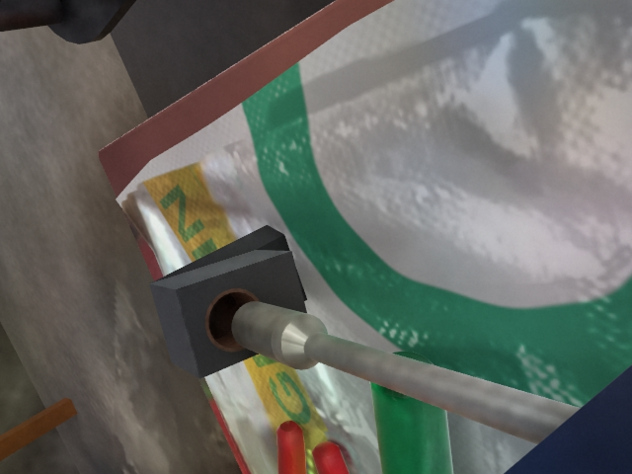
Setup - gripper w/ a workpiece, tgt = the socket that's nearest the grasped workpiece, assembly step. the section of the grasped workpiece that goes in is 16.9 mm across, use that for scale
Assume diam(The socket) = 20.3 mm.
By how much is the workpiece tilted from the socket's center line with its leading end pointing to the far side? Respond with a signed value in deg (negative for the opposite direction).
0.2

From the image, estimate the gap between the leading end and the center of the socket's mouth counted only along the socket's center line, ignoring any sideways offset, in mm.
9.0

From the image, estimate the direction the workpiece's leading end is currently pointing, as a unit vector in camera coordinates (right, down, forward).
[-0.51, -0.02, 0.86]

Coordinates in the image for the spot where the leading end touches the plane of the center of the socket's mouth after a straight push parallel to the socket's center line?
(242, 321)

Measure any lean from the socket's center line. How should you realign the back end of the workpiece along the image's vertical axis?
Tilt it up

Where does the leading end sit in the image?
(253, 324)

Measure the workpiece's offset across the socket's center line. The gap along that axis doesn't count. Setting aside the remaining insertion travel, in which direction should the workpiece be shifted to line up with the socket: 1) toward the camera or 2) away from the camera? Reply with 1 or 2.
1

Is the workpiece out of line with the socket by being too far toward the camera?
No

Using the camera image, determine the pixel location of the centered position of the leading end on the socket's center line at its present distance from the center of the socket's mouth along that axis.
(245, 323)
